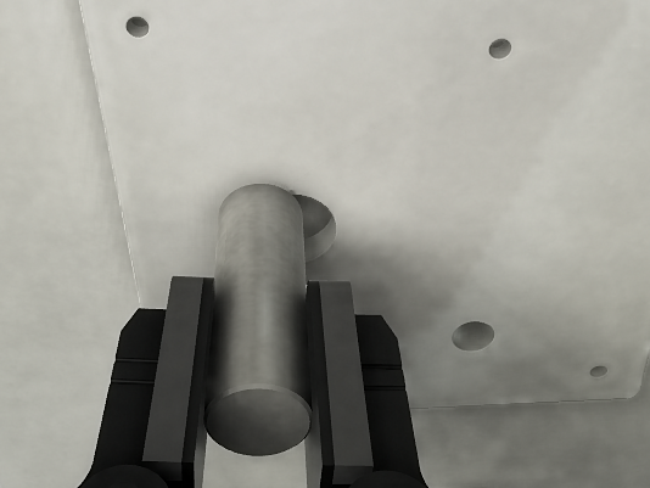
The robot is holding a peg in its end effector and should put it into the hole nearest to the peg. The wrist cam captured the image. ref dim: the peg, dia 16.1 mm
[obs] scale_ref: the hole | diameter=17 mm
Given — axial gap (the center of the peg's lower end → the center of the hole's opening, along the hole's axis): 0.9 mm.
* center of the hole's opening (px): (291, 230)
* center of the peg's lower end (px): (260, 216)
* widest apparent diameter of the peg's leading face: 84 px
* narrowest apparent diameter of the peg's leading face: 66 px
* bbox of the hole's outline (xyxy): [247, 195, 335, 263]
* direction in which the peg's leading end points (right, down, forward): [-0.02, -0.58, 0.82]
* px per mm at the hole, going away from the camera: 4.0
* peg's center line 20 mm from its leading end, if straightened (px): (259, 287)
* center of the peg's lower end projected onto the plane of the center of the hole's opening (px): (260, 213)
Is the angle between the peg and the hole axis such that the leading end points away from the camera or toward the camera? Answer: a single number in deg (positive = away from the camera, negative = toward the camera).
0
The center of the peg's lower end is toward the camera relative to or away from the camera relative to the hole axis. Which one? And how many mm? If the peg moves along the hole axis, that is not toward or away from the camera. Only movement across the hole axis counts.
4.4 mm toward
